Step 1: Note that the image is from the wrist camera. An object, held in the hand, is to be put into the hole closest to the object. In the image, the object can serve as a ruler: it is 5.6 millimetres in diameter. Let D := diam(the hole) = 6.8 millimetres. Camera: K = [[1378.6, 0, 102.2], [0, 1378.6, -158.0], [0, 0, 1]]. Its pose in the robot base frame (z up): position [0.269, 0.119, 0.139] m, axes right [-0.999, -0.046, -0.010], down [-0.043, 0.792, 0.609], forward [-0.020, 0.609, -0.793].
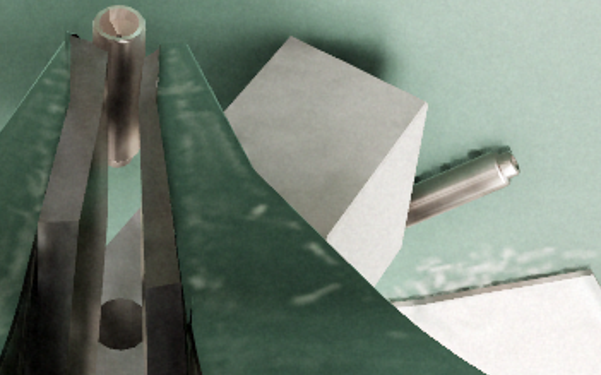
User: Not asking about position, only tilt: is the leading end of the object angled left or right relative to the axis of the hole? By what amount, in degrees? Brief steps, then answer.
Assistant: Leading end at (116, 156)
20 mm back along its center line: (119, 29)
If it were straight, that would be at (114, 29)
The difference has a component of 4.4 px right
At about 9.66 px/mm, that's 4.4 / 9.66 = 0.5 mm
Its rear end leans asin(0.5 / 20) = 1° that way, so its leading end points left
Answer: left, 1 deg
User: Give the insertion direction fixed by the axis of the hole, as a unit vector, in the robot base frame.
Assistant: [-0.06, 1.00, 0.00]
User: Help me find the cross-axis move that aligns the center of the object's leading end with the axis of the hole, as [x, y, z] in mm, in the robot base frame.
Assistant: [-0.3, 0.0, 9.0]
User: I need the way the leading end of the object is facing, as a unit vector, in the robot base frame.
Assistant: [-0.04, 1.00, 0.00]
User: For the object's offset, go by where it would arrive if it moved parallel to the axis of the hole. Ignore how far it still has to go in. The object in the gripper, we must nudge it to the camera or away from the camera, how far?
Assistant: To the camera, 9.0 mm.
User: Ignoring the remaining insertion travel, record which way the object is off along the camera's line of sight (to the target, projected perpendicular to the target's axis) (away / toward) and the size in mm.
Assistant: Away, 9.0 mm
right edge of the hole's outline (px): (150, 323)
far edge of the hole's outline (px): (120, 298)
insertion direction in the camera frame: [0.02, 0.79, 0.61]
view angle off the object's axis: 40 deg
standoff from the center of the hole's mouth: 18.7 mm
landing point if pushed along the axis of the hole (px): (118, 257)
